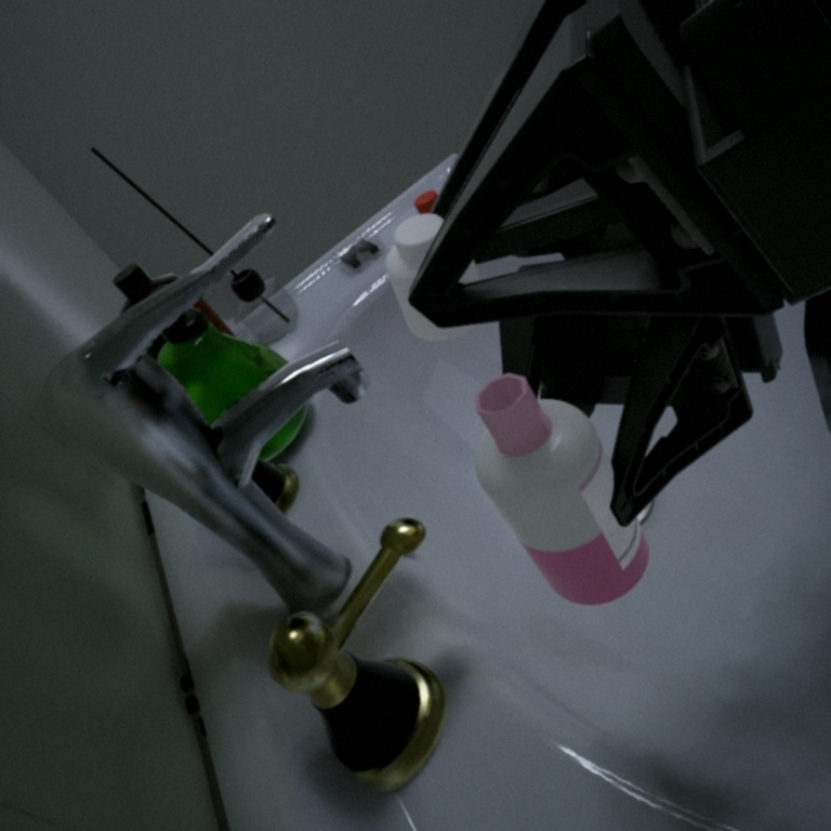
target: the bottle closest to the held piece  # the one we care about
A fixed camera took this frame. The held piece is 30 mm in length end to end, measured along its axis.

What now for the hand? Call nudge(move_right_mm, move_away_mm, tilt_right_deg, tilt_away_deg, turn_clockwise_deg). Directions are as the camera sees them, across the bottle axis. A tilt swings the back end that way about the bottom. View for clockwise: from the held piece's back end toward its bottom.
nudge(2.0, -4.9, -9, 10, 0)
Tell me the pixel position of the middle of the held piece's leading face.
(445, 312)
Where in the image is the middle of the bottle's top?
(500, 393)
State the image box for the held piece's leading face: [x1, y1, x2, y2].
[407, 285, 485, 340]
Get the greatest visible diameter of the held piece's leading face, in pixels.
81 px
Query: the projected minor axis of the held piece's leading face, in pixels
52 px
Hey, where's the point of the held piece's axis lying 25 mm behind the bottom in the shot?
(423, 242)
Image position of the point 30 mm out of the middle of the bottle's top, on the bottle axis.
(460, 324)
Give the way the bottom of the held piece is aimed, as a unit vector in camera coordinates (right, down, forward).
[0.27, 0.62, 0.73]
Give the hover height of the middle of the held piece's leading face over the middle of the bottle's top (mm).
33.1 mm
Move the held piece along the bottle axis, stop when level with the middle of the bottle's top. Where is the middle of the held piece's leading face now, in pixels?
(490, 388)
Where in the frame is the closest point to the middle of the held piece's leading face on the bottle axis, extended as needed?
(455, 316)
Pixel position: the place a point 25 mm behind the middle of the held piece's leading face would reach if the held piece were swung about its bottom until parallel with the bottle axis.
(405, 243)
